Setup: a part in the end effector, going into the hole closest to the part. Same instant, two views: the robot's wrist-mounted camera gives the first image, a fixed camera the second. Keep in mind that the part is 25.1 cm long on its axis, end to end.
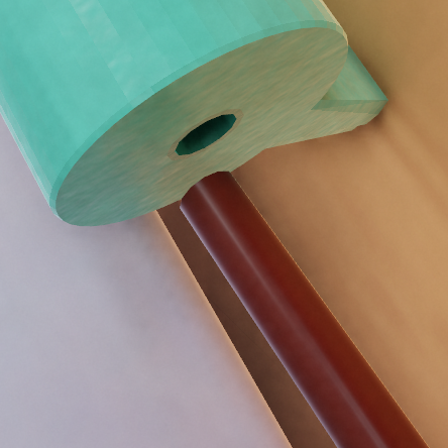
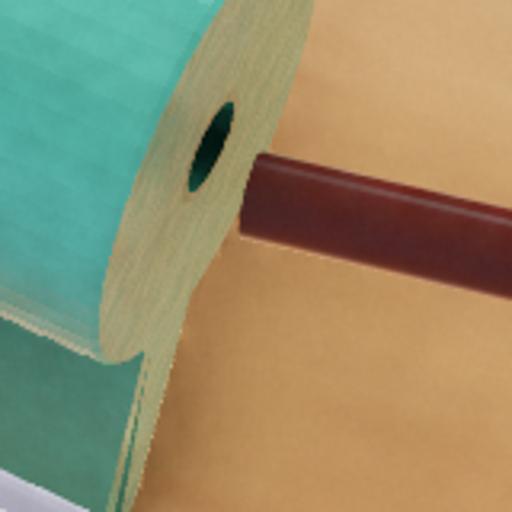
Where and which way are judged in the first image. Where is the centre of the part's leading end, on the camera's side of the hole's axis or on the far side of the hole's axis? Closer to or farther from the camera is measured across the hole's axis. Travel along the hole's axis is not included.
Far side

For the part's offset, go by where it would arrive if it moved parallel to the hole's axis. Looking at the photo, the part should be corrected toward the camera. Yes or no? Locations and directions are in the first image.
Yes

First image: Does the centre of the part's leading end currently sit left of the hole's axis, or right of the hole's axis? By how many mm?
3.0 mm left

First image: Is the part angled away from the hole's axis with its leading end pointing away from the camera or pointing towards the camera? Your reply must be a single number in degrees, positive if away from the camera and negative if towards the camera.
11
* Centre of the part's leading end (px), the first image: (206, 191)
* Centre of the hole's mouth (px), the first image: (205, 135)
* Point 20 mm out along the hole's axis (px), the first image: (308, 301)
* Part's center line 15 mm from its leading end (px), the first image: (286, 308)
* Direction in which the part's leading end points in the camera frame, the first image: [-0.49, -0.70, 0.52]
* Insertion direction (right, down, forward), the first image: [-0.48, -0.80, 0.35]
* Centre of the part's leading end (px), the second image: (251, 194)
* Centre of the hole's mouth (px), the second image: (211, 146)
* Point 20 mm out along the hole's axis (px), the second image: (455, 257)
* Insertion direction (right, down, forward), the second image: [-0.90, -0.40, 0.17]
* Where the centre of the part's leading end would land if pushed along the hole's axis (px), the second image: (191, 167)
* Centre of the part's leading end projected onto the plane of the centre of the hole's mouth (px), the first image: (183, 153)
